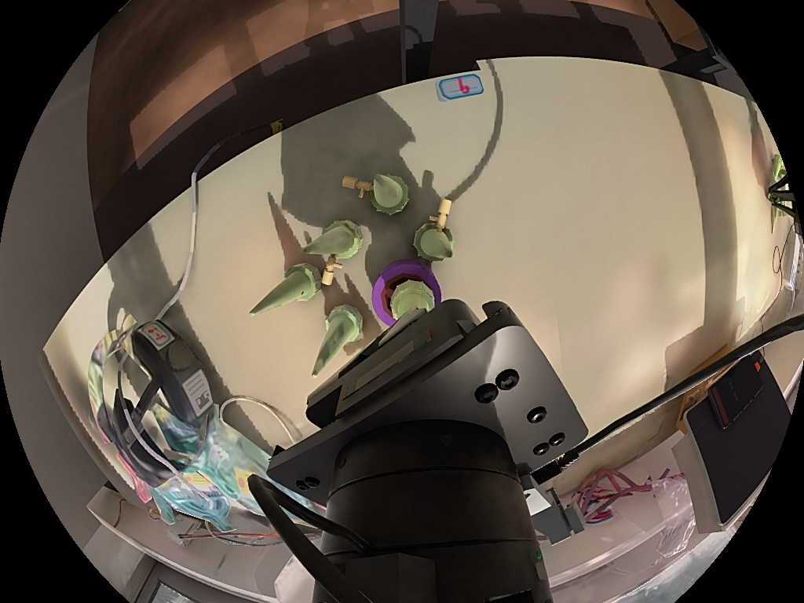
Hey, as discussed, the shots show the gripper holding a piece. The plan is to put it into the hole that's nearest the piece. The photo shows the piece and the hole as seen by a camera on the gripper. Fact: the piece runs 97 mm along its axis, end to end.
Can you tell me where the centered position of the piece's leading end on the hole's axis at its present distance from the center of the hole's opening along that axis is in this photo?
[406, 300]
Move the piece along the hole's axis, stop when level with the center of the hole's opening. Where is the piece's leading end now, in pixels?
[412, 298]
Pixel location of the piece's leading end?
[412, 299]
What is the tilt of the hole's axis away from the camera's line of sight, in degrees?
15.5
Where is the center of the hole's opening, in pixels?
[406, 298]
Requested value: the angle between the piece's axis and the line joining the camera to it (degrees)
23.0
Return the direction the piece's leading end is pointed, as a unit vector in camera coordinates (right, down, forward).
[0.01, -0.39, 0.92]
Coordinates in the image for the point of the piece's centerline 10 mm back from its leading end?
[412, 305]
